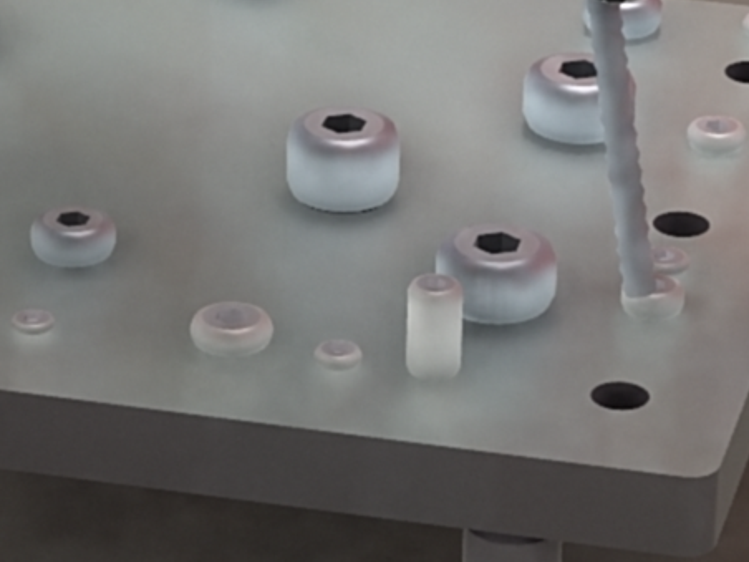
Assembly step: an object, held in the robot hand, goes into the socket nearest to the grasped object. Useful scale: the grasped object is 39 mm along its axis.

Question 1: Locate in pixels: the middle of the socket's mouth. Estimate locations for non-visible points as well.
(620, 396)

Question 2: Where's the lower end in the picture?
(640, 294)

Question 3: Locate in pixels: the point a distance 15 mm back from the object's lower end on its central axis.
(621, 146)

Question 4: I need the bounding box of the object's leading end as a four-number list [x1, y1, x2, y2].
[622, 290, 657, 298]

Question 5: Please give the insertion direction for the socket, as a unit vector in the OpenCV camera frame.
[-0.05, 0.91, 0.42]

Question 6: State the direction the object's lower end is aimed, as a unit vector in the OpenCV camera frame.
[0.12, 0.98, 0.14]

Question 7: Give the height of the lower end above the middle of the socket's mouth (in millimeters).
12.3

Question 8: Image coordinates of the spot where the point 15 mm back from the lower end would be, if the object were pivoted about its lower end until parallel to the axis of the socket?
(646, 158)

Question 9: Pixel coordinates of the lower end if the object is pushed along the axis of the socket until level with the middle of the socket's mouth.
(635, 403)

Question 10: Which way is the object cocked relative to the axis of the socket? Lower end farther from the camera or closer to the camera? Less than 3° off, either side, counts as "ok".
Closer

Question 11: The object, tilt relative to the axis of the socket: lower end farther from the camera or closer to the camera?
Closer

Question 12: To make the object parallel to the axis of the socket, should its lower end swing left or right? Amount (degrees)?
10° left

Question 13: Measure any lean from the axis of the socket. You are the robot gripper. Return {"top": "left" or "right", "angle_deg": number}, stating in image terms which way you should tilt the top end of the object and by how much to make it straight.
{"top": "right", "angle_deg": 10}

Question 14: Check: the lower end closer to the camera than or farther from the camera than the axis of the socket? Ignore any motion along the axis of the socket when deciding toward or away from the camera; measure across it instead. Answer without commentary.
Closer

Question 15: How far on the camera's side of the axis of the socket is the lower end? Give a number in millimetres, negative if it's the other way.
1.3

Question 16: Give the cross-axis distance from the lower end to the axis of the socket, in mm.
2.0
